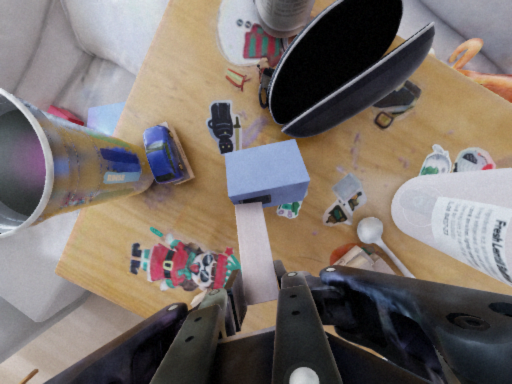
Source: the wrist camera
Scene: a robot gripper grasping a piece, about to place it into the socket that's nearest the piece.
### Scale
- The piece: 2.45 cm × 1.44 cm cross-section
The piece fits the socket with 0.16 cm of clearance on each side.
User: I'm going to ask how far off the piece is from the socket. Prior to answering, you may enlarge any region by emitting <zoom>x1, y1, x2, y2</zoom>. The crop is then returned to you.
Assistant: <zoom>170, 170, 340, 340</zoom>
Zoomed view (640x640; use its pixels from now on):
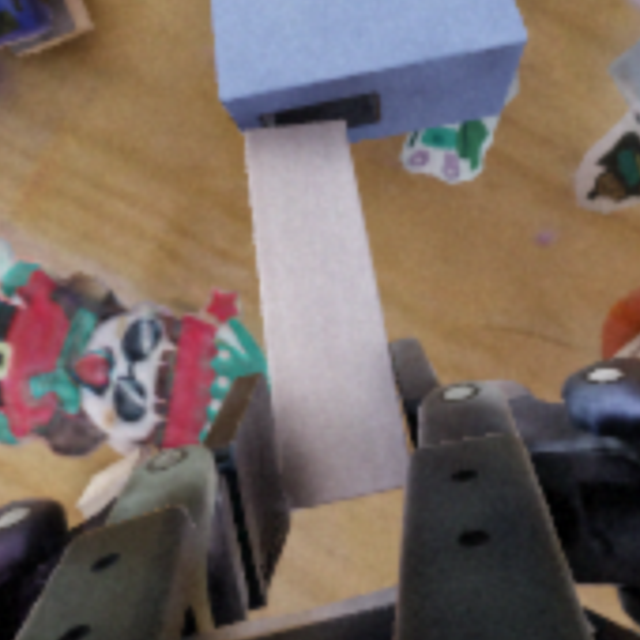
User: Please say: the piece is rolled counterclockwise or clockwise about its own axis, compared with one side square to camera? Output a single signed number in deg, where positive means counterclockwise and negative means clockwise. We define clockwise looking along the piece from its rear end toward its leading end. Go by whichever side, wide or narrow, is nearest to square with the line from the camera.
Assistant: -6
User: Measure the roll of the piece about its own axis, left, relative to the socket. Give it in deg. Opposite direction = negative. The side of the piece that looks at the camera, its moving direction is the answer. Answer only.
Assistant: -12
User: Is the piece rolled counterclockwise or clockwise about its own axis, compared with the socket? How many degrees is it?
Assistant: 12° clockwise
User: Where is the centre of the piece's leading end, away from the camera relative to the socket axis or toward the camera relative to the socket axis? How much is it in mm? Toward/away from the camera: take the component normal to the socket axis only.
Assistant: Can't tell exactly from this view: somewhere between 1.0 mm toward and 9.0 mm away. I'd look again from closer, or from another side.
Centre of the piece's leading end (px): (293, 136)
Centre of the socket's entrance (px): (322, 118)
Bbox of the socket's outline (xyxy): [261, 93, 377, 141]
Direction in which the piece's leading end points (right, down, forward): [-0.16, -0.87, 0.47]
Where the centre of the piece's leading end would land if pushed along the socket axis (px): (291, 124)
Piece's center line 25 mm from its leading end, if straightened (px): (307, 234)
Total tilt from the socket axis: 1°
